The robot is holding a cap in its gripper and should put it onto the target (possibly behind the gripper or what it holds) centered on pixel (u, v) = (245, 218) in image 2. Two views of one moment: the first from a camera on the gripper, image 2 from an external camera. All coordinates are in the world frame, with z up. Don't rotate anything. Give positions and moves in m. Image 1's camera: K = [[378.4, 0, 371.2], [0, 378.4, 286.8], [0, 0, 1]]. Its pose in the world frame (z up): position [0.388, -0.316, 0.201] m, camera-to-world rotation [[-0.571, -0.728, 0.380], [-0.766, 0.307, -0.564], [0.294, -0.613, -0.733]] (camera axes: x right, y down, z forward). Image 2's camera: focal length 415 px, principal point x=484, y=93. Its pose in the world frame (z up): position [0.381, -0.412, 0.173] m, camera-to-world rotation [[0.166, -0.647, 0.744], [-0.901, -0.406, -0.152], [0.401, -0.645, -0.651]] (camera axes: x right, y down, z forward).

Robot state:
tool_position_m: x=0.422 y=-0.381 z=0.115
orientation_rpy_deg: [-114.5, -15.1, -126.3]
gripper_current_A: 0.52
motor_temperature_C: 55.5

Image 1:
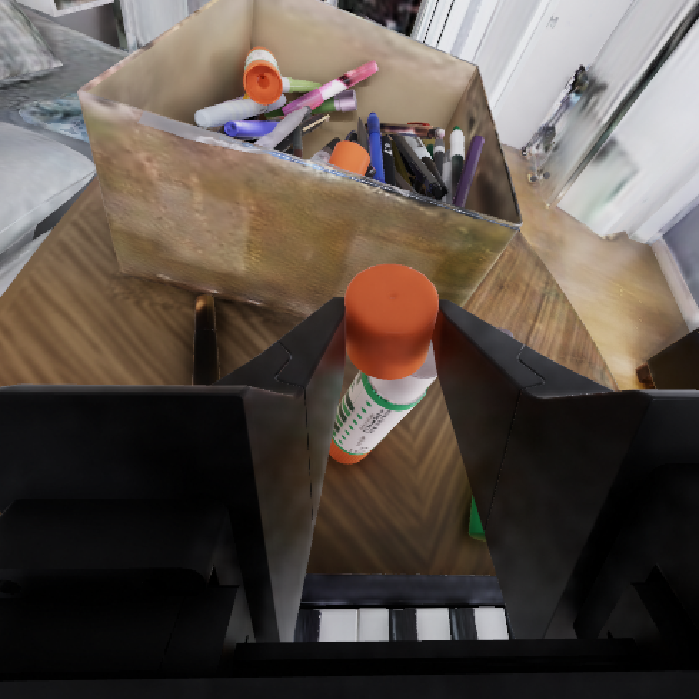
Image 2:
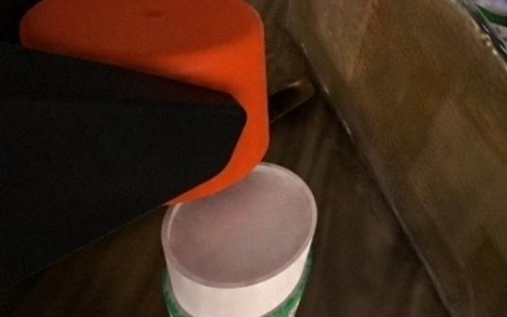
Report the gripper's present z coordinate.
0.115
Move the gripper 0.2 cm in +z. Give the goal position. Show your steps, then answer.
Now at x=0.422 y=-0.381 z=0.115
Move by x=0.000 y=0.000 z=0.002
x: 0.422 + 0.000 = 0.422
y: -0.381 + 0.000 = -0.381
z: 0.115 + 0.002 = 0.117
Final answer: x=0.422 y=-0.381 z=0.117
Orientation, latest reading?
[-114.5, -15.1, -126.3]
